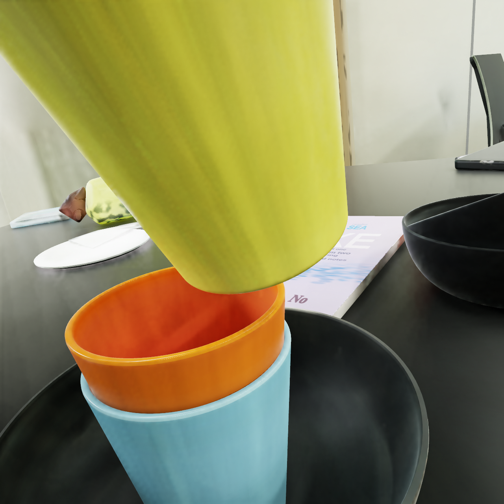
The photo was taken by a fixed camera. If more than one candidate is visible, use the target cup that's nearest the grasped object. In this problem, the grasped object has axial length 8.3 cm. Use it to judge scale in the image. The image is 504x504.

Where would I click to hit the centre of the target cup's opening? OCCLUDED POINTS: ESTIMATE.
[178, 299]

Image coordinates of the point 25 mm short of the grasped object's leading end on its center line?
[233, 165]

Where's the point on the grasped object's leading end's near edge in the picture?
[287, 284]

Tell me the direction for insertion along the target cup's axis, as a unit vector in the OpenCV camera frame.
[0.14, 0.94, 0.32]

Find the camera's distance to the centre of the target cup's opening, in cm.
14.9 cm

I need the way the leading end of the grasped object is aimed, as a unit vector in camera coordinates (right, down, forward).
[0.33, 0.78, 0.53]

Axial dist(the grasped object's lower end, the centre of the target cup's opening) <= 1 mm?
no

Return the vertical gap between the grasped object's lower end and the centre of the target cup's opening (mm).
23

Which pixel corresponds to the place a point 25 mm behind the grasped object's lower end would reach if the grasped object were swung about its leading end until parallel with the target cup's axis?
[249, 156]

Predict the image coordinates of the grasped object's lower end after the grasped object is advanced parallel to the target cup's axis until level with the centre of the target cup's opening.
[270, 300]

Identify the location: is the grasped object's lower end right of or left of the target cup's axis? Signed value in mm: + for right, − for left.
31

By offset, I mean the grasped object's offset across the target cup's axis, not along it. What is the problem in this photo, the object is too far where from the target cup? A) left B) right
B

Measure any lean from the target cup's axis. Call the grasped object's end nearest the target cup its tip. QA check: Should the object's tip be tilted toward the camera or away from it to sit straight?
The tip should be tilted 13° toward the camera.

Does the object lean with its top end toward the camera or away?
toward

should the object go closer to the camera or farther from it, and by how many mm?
farther from the camera, 16 mm

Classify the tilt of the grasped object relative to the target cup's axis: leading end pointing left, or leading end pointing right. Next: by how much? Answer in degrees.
14 degrees right

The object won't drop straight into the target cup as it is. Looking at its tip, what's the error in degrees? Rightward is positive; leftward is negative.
+14°

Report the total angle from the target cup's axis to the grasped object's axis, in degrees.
19
